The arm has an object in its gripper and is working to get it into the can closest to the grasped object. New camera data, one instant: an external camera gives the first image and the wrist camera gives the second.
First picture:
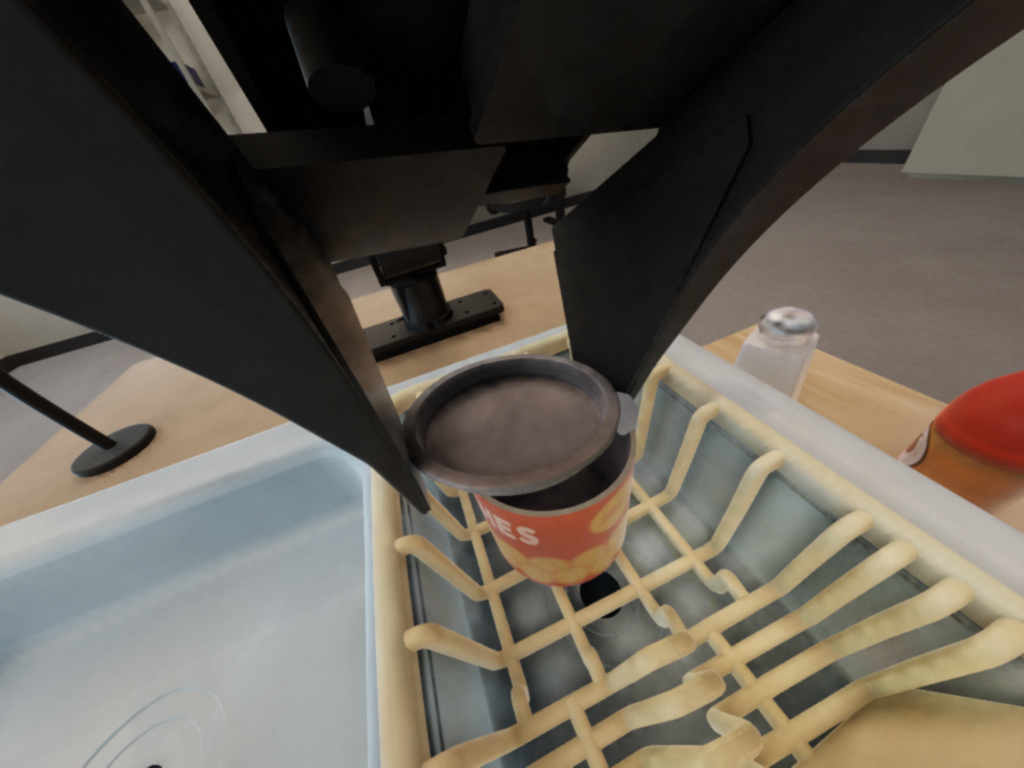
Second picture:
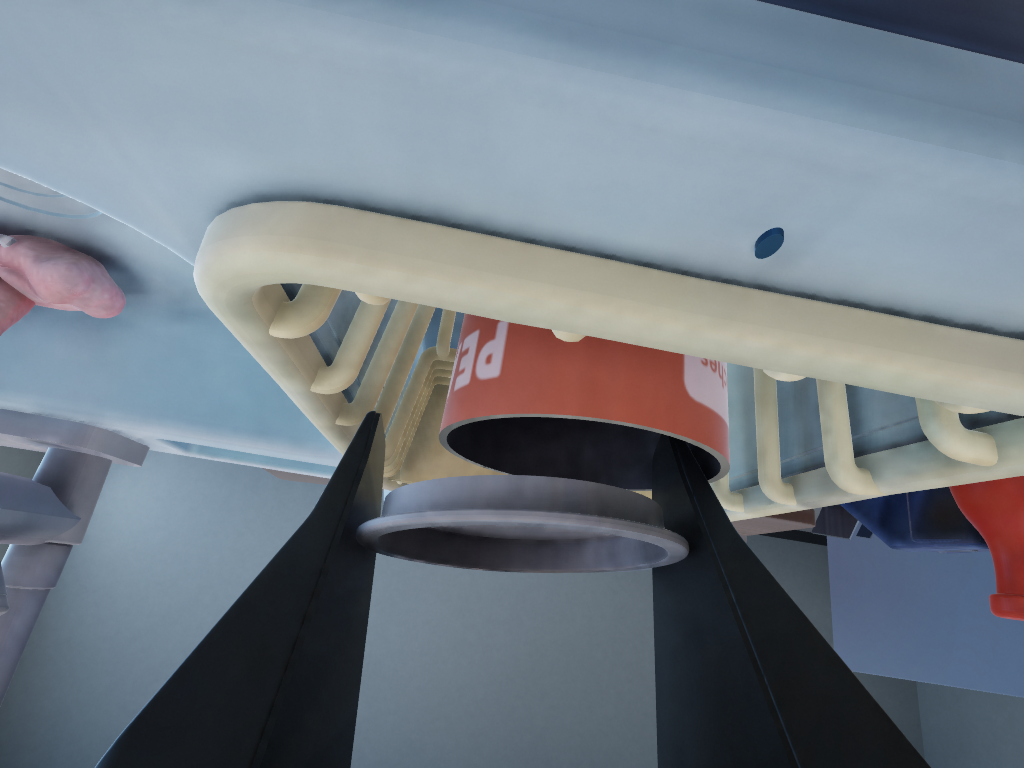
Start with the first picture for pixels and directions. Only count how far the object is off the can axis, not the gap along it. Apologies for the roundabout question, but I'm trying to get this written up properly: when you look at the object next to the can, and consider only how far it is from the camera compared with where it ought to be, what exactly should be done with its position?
Move it farther from the camera

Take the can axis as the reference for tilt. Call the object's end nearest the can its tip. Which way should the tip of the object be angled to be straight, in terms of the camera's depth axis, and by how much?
Away from the camera, 7°

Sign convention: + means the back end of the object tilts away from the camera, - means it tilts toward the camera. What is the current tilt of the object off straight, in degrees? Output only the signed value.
+7

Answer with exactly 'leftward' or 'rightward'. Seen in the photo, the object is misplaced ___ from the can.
leftward

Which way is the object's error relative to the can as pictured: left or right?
Left

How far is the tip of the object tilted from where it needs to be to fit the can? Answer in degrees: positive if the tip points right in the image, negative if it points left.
-3°

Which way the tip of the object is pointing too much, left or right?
It points too much to the left.
